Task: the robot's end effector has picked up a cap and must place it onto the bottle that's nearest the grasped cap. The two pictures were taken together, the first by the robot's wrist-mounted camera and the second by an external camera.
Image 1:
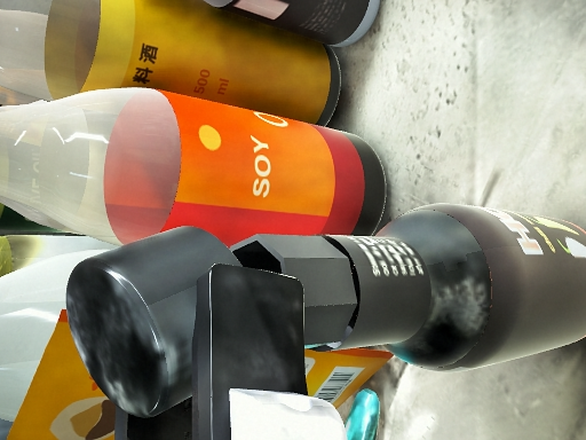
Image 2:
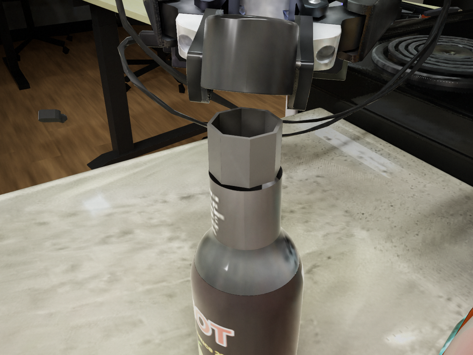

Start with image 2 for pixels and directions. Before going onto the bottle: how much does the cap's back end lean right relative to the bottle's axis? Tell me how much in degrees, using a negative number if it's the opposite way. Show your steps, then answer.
Leading end at [246, 91]
20 mm back along its center line: [251, 33]
If it were straight, that would be at [246, 35]
The difference has a component of 4.9 px right
At about 2.9 px/mm, that's 4.9 / 2.9 = 1.7 mm
Its back end leans asin(1.7 / 20) = 5° that way, so its leading end points left
Answer: 5
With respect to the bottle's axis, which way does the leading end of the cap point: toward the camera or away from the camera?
Toward
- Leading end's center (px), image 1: [206, 297]
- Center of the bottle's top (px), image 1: [251, 295]
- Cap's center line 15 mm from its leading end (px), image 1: [150, 323]
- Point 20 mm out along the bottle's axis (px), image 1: [176, 298]
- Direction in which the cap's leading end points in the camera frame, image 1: [0.66, -0.26, 0.71]
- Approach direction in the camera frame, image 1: [0.75, 0.05, 0.66]
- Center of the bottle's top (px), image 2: [245, 122]
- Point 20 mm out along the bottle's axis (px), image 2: [245, 70]
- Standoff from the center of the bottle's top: 12.2 mm
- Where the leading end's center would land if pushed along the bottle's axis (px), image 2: [246, 121]
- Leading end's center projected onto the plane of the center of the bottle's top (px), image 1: [250, 296]
